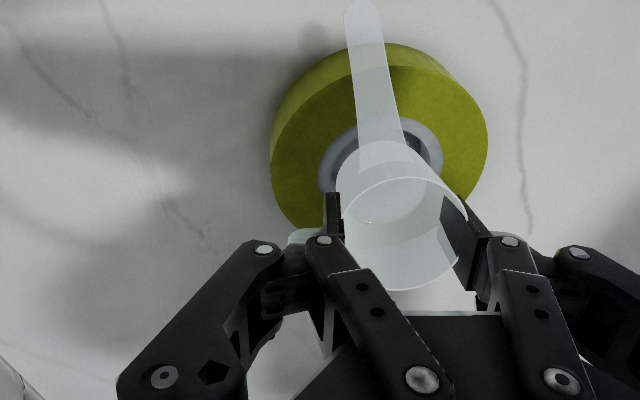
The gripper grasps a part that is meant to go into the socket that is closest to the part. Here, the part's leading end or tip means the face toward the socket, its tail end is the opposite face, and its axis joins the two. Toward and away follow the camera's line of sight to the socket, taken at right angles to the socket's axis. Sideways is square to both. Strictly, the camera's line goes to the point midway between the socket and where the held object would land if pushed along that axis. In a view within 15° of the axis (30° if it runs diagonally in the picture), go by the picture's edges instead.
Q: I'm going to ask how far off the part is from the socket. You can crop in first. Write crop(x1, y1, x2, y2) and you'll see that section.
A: crop(260, 100, 480, 320)
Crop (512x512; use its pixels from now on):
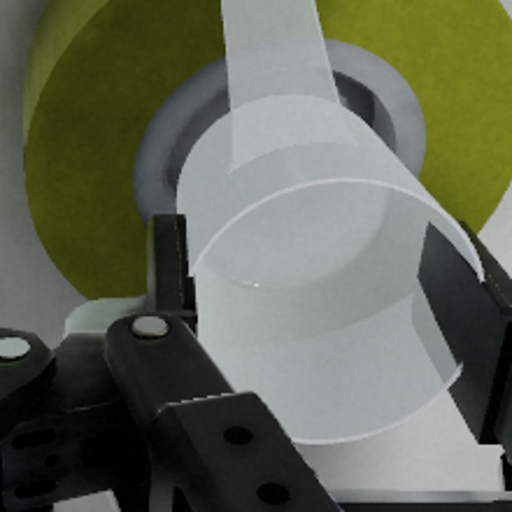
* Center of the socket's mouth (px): [279, 171]
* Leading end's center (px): [283, 196]
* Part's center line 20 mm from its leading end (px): [300, 239]
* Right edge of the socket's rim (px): [394, 127]
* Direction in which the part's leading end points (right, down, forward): [-0.01, -0.43, 0.90]
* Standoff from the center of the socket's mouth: 8 mm
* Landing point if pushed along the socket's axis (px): [274, 173]
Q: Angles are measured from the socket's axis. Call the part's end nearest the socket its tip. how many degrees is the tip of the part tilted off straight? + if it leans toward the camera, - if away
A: -15°
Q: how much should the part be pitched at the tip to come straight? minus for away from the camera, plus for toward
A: +15°
